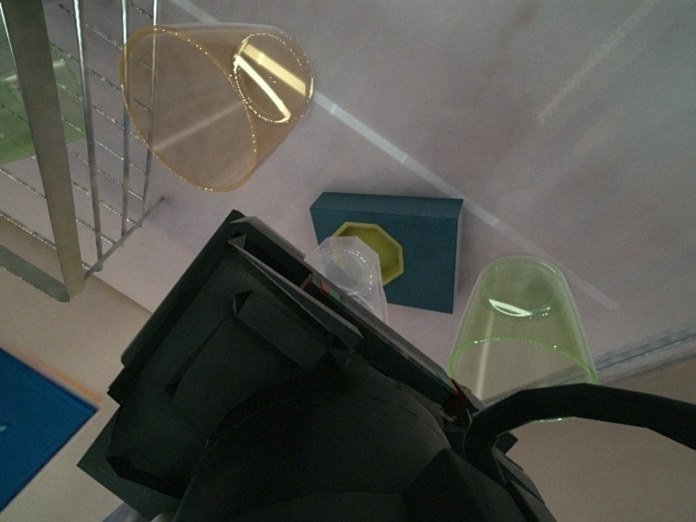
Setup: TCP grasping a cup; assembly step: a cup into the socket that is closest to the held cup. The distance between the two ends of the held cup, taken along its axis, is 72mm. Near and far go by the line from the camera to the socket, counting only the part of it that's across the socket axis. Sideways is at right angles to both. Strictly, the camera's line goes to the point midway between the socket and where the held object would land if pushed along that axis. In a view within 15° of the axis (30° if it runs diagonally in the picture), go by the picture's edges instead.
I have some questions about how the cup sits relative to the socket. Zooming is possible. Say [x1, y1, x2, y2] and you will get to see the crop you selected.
[260, 140, 440, 320]
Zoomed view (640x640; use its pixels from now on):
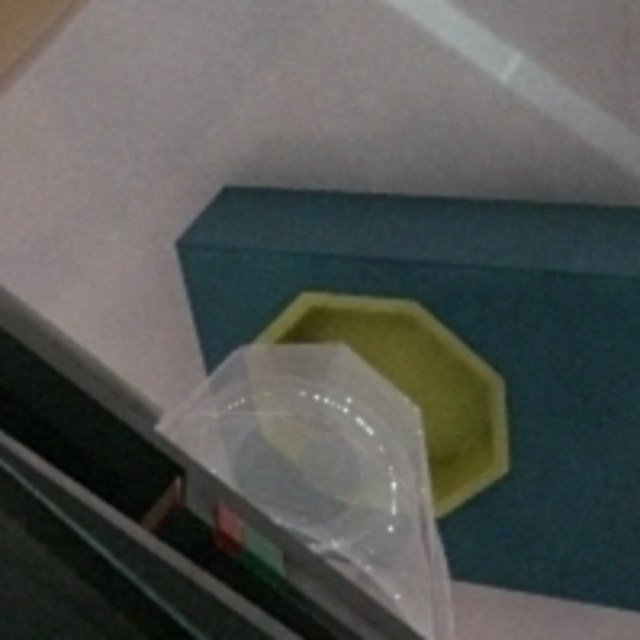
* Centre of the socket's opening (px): (375, 410)
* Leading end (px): (303, 454)
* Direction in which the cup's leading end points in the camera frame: [0.15, -0.43, 0.89]
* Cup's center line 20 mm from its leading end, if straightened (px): (260, 527)
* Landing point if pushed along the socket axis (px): (351, 372)
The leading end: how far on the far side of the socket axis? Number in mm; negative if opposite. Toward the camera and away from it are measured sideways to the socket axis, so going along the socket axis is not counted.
-5.9
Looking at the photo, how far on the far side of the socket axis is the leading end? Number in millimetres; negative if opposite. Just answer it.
-5.9
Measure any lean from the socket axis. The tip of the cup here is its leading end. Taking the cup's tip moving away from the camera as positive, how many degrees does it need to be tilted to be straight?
-19°
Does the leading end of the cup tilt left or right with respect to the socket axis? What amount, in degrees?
Left, 6°
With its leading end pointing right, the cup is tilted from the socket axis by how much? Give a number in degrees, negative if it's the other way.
-6
